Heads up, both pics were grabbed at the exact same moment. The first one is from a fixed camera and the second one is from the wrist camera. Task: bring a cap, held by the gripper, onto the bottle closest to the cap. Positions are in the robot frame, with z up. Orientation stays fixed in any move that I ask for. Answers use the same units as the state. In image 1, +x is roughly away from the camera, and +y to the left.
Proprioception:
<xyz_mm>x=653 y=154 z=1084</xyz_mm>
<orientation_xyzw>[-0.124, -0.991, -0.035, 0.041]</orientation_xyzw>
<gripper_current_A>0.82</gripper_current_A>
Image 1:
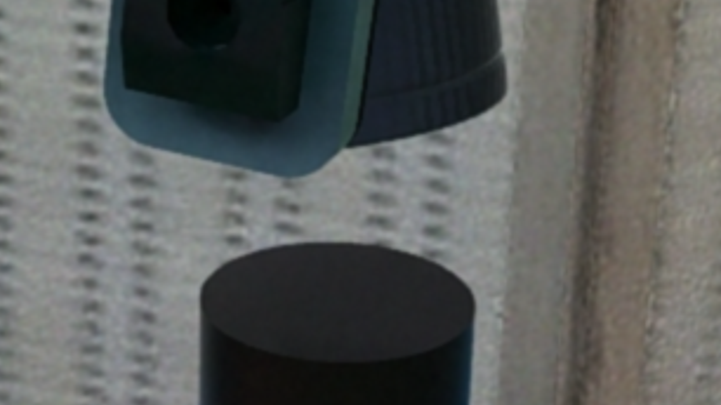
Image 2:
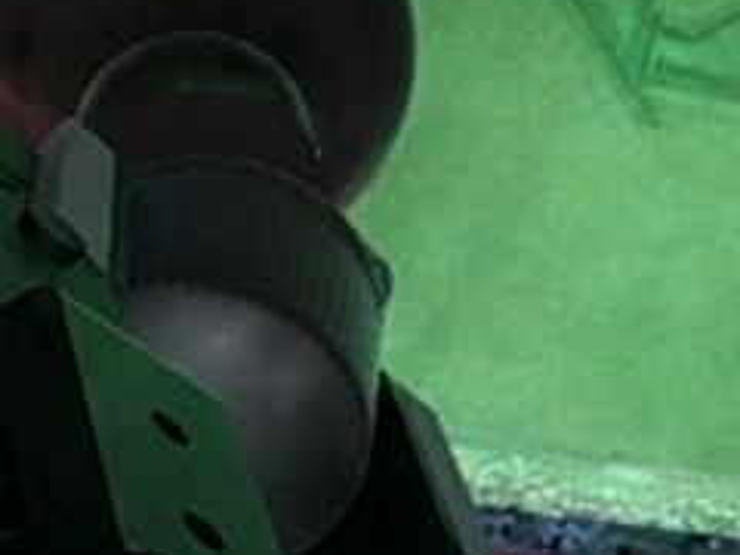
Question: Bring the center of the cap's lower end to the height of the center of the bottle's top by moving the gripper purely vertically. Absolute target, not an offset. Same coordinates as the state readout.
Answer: x=653 y=154 z=1064
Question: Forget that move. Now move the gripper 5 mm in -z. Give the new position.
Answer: x=653 y=154 z=1079
